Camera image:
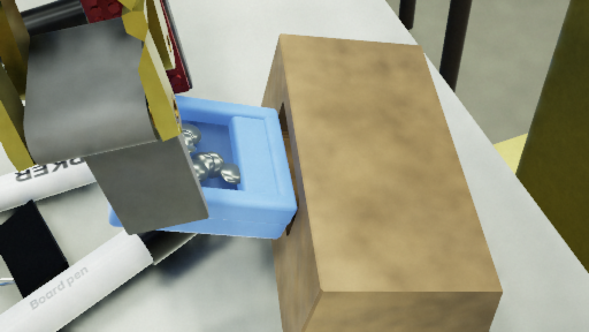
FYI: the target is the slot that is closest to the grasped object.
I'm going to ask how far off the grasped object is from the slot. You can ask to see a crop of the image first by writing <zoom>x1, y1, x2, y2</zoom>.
<zoom>150, 60, 380, 290</zoom>
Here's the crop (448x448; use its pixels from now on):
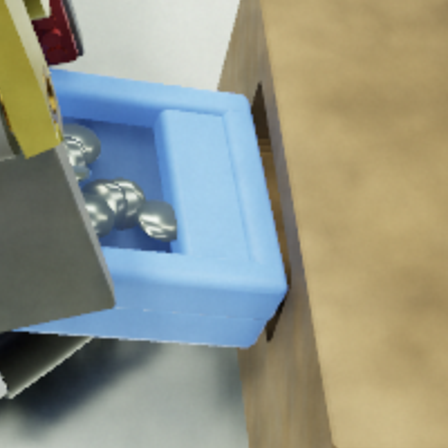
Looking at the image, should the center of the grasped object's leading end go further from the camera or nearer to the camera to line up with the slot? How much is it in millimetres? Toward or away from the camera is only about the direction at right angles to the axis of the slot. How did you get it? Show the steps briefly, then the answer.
Leading end at [253, 219], slot at [264, 208]
Gap along the axis ≈ 2.7 mm
Pushed straight in, it lands at [268, 219]
Its miss has a component of 5.2 px nearer to the camera
Scale that way ≈ 1.38 px/mm
Offset = 5.2 / 1.38 = 3.8 mm
Final answer: Further, 3.8 mm
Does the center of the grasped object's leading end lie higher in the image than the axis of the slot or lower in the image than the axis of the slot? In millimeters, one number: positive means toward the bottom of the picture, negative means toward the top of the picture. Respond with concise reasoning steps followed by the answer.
Leading end at [253, 219], slot at [264, 208]
Gap along the axis ≈ 2.7 mm
Pushed straight in, it lands at [268, 219]
Its miss has a component of 10.9 px toward the bottom of the picture
Scale that way ≈ 5.95 px/mm
Offset = 10.9 / 5.95 = 1.8 mm
Final answer: 1.8
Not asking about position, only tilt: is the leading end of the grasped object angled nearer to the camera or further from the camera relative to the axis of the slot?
Further
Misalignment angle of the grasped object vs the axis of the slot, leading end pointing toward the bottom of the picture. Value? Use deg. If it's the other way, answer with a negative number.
4
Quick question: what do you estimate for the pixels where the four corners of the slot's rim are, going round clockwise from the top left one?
[260, 75], [292, 280], [267, 349], [239, 147]
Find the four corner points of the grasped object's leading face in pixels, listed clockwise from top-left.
[250, 92], [292, 290], [256, 353], [219, 157]
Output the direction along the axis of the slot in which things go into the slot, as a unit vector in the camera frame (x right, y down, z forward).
[0.97, 0.04, 0.24]
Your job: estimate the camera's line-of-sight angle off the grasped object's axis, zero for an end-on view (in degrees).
70 deg
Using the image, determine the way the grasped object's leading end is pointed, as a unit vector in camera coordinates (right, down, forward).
[0.93, 0.10, 0.36]
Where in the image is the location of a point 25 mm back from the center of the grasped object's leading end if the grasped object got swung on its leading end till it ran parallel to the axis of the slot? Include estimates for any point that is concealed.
[103, 213]
